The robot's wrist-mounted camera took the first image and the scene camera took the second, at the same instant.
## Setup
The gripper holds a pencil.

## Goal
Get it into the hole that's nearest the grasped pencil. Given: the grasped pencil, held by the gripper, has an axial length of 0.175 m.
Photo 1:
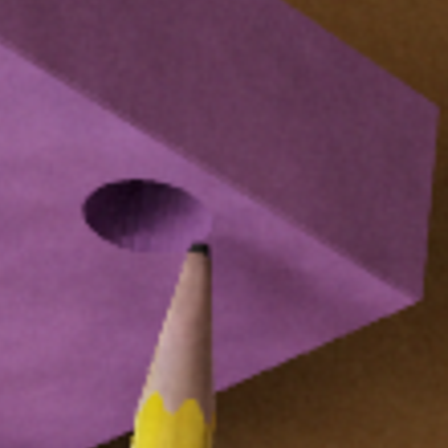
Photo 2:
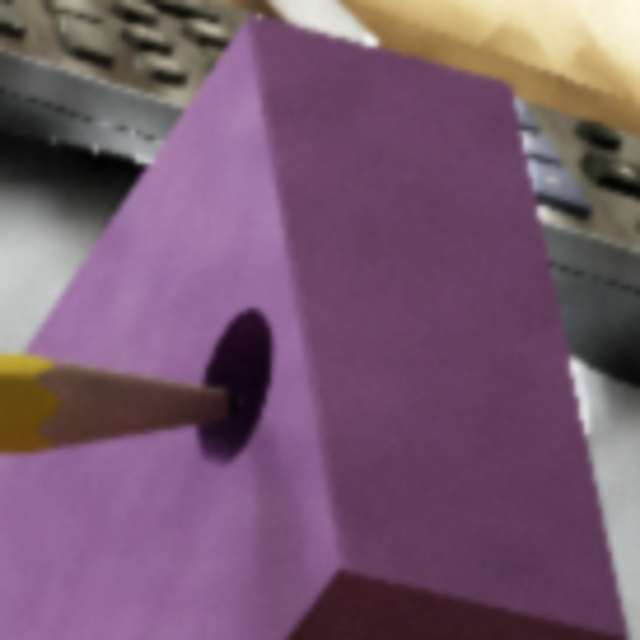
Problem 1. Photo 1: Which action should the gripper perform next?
Tilt the pencil's rear end 12.8 degrees closer to the camera, pivoting on its leading end. Shift the pencil 5.3 mm left. Then guide it straight in.
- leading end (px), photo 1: (201, 241)
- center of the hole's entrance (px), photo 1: (147, 217)
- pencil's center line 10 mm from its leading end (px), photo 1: (184, 344)
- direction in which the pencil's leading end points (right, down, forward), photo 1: [0.14, -0.88, 0.45]
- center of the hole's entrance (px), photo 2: (234, 388)
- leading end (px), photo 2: (242, 405)
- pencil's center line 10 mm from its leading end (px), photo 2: (116, 405)
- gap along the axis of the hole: 1.4 mm
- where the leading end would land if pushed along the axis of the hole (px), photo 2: (259, 409)
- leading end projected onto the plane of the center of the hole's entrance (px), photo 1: (203, 229)
